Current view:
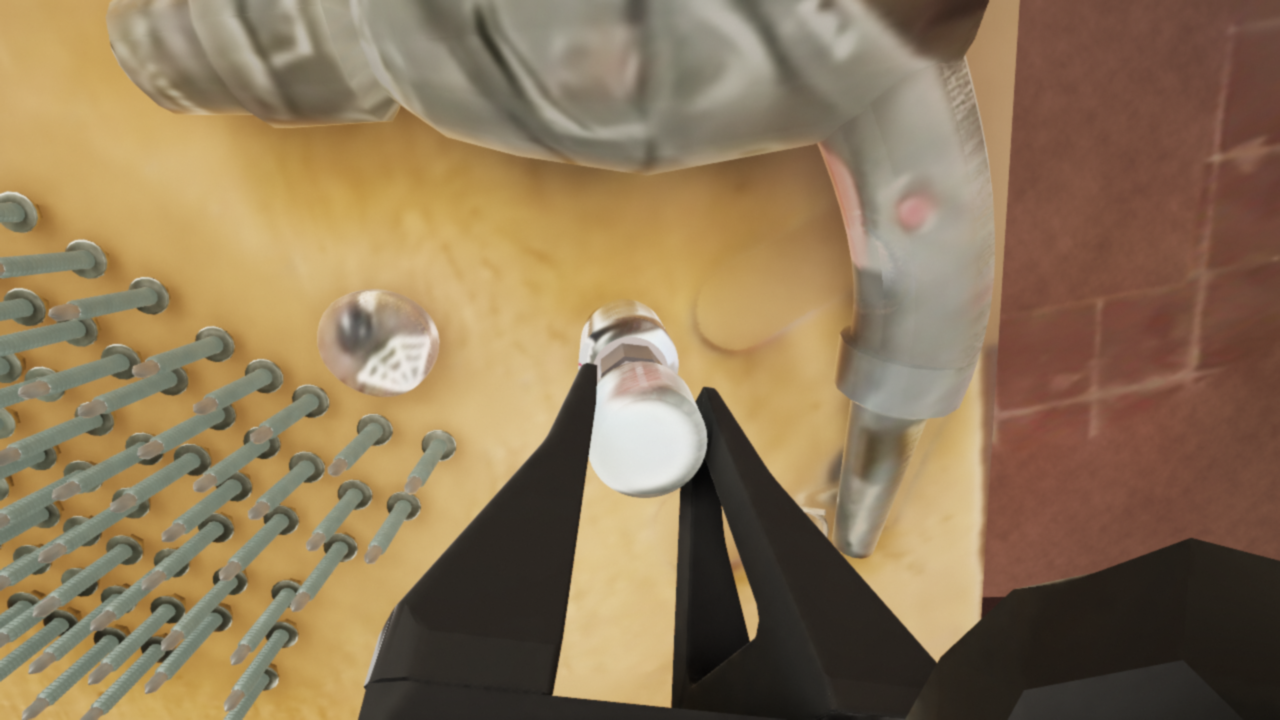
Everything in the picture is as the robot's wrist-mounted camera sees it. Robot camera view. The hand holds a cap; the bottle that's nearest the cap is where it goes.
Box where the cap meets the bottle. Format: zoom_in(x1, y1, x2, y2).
zoom_in(530, 280, 760, 510)
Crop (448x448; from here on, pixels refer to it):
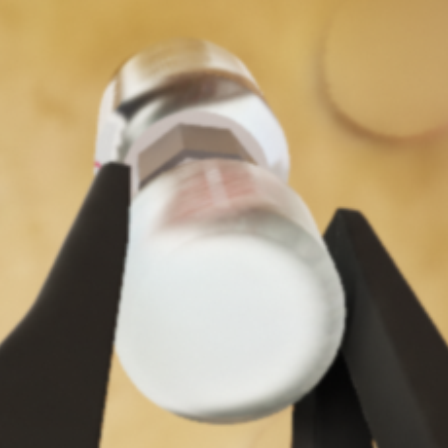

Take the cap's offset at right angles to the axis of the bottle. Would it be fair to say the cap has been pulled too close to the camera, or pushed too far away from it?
pulled

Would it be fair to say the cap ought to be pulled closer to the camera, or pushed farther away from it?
pushed

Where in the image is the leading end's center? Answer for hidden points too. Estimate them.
x=215, y=260

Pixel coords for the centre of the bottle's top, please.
x=202, y=216

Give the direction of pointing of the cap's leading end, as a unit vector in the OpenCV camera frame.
[-0.08, -0.26, 0.96]

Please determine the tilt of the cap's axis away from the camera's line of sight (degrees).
21 degrees

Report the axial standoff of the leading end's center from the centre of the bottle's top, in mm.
26.2 mm

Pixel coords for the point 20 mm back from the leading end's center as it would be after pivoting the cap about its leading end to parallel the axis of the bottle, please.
x=229, y=325

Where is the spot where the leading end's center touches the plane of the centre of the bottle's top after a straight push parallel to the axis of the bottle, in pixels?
x=201, y=198
